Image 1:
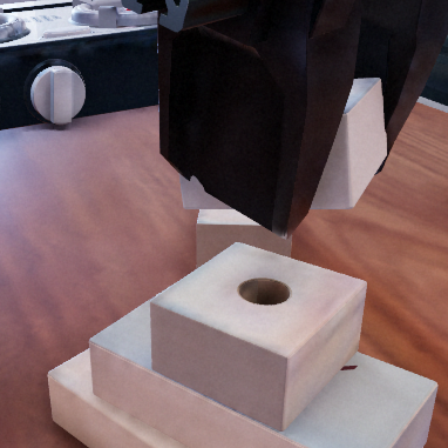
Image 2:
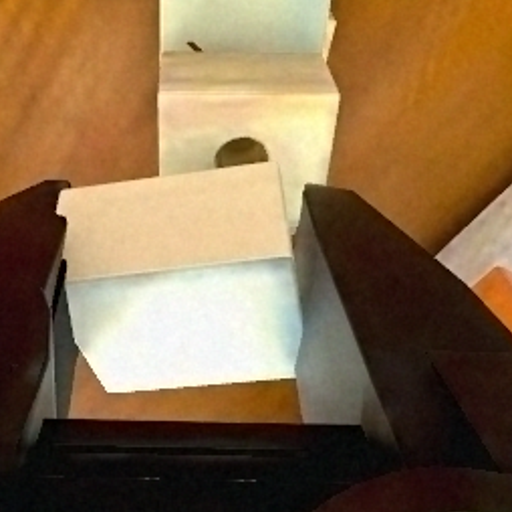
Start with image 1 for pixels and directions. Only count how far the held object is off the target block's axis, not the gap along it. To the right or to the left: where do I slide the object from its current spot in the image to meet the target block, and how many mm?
To the left, 4 mm

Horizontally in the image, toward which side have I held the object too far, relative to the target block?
The right.

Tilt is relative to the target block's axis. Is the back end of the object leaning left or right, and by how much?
Left, 8.6°

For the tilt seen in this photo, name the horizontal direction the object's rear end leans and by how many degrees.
Left, 8.6°

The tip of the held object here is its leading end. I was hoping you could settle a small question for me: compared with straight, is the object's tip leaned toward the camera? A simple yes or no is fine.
Yes

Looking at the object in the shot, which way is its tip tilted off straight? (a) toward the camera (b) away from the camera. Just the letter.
a

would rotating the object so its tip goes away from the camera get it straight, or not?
yes

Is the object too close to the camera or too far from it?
Too far

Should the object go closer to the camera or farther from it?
Closer

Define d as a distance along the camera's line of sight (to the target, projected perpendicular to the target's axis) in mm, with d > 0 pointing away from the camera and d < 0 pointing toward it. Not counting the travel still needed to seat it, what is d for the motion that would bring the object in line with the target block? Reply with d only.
-9
